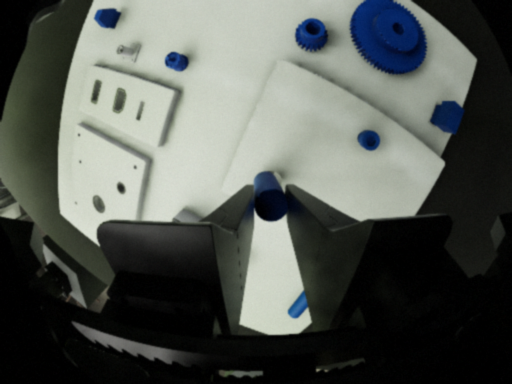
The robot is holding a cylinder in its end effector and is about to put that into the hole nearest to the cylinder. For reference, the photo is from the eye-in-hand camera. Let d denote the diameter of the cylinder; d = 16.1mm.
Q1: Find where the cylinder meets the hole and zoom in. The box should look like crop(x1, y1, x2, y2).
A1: crop(210, 140, 310, 240)
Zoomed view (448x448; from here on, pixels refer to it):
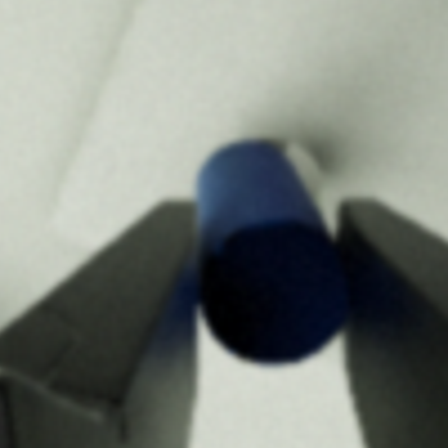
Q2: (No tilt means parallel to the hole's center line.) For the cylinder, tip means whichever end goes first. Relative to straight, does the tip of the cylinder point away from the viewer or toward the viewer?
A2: away
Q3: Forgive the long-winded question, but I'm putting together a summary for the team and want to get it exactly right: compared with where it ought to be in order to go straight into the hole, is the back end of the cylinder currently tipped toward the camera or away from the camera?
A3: Toward
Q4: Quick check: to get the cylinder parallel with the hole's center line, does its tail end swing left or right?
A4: left
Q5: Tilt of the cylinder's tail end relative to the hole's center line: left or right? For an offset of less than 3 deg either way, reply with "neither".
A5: right
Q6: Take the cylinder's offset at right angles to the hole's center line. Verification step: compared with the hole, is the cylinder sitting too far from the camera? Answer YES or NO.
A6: NO
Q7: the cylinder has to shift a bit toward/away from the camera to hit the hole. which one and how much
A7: away, 1.2 mm
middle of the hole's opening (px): (271,190)
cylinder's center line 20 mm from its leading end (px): (256,224)
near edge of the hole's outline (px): (288,142)
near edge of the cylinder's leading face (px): (263,141)
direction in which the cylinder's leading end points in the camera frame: [-0.02, -0.26, 0.97]
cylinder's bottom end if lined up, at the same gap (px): (266,205)
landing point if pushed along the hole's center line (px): (253,177)
